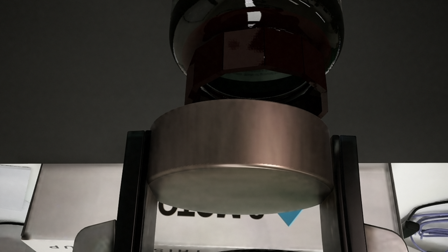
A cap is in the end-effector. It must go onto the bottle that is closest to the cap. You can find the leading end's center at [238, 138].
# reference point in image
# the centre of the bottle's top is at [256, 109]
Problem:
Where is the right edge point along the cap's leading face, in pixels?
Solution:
[328, 138]

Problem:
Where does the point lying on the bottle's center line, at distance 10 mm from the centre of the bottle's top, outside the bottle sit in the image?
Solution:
[256, 135]

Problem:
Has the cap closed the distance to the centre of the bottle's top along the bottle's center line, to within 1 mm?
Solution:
No

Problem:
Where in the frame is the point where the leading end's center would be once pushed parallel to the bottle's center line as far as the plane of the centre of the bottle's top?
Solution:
[239, 98]

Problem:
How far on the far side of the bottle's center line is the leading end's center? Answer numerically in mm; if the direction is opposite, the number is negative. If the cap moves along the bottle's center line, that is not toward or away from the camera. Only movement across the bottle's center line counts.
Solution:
-7

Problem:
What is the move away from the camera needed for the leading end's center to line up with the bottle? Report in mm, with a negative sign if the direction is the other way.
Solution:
7

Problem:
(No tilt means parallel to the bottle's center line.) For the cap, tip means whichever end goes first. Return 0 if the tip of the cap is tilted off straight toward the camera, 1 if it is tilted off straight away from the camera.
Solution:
0

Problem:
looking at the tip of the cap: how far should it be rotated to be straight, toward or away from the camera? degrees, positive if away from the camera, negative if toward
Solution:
+6°

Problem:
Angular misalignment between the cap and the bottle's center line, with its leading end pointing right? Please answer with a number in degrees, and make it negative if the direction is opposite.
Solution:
0
